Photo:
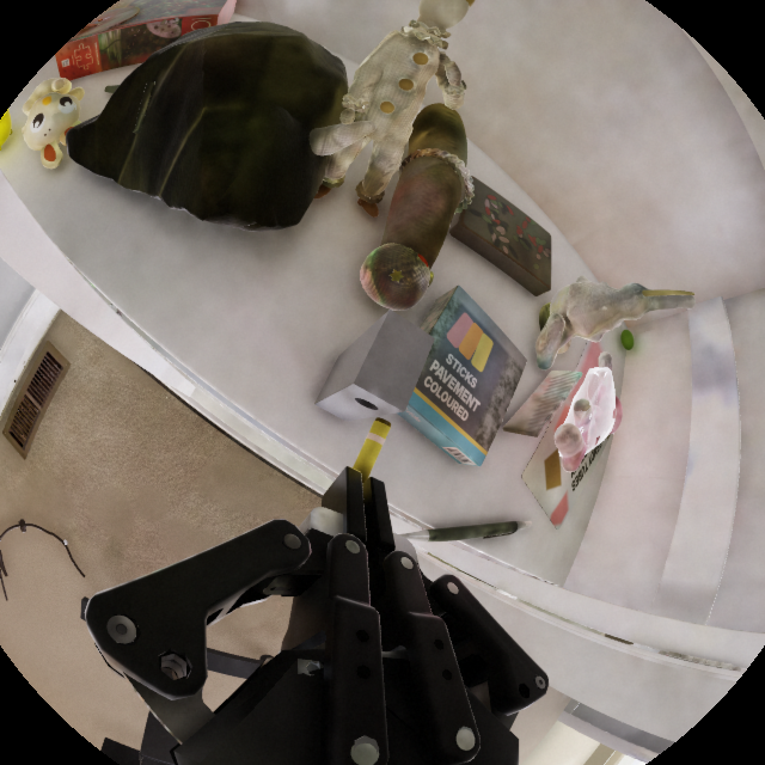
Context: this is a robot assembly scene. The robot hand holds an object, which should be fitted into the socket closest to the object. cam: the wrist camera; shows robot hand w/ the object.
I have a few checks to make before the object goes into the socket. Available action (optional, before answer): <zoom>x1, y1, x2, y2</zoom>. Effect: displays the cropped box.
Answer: <zoom>320, 370, 440, 490</zoom>
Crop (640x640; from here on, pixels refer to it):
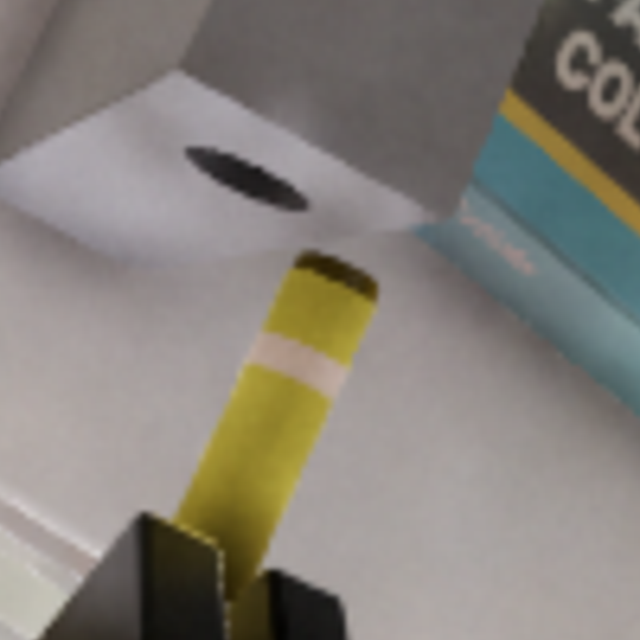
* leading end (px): (341, 268)
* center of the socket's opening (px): (247, 179)
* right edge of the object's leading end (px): (382, 287)
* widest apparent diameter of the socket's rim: 137 px
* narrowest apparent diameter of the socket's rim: 32 px
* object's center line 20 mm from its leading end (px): (240, 489)
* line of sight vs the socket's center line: 76 deg
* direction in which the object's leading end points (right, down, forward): [0.40, -0.86, 0.31]
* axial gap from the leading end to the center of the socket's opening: 2.9 mm
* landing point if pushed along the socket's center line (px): (354, 237)
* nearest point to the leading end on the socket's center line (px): (232, 211)
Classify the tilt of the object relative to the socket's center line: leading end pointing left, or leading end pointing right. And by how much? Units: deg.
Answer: 0 deg
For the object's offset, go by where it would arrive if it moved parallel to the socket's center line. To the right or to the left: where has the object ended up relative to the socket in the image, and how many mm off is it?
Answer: To the right, 10.0 mm
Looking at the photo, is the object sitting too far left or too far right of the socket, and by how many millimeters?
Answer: Too far right, 10.0 mm
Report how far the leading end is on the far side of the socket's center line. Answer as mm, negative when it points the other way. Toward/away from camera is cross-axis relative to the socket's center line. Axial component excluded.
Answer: 2.8
